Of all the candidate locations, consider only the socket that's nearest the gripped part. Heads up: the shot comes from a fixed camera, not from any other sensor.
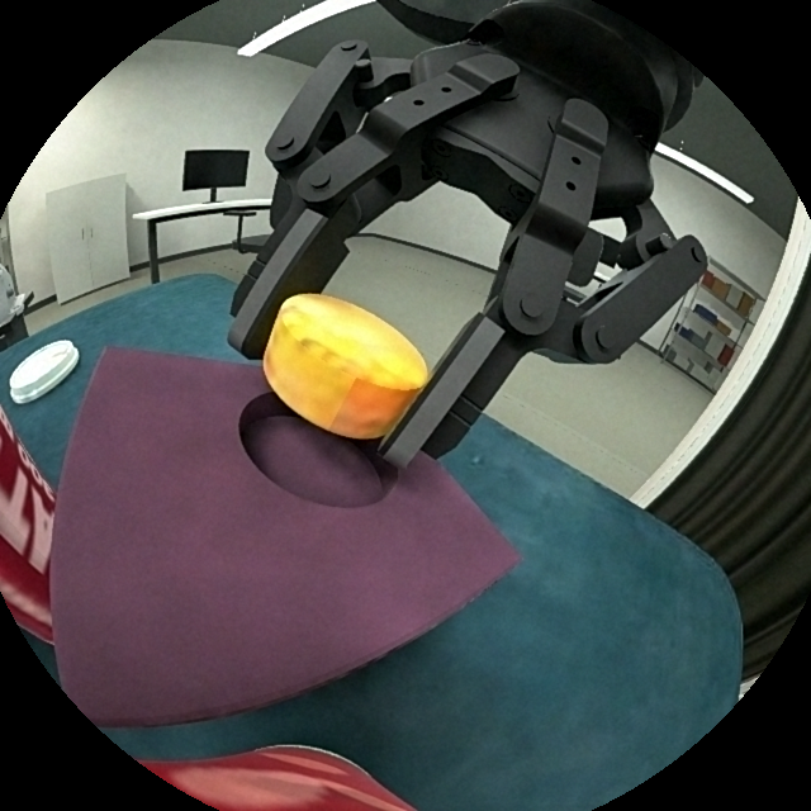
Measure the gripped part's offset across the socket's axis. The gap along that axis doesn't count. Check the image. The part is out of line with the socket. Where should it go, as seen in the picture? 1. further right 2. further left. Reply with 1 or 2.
1

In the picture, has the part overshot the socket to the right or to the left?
It has overshot to the left.

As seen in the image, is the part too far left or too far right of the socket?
Too far left

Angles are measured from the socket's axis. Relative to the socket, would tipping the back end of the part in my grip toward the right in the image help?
No

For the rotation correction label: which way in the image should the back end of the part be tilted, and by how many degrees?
Left, 3°

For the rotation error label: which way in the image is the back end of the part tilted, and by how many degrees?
Right, 3°

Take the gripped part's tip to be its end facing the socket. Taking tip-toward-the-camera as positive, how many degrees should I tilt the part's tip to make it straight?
8 degrees

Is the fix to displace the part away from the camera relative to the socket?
No

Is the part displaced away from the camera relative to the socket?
Yes

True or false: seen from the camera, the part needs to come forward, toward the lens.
True
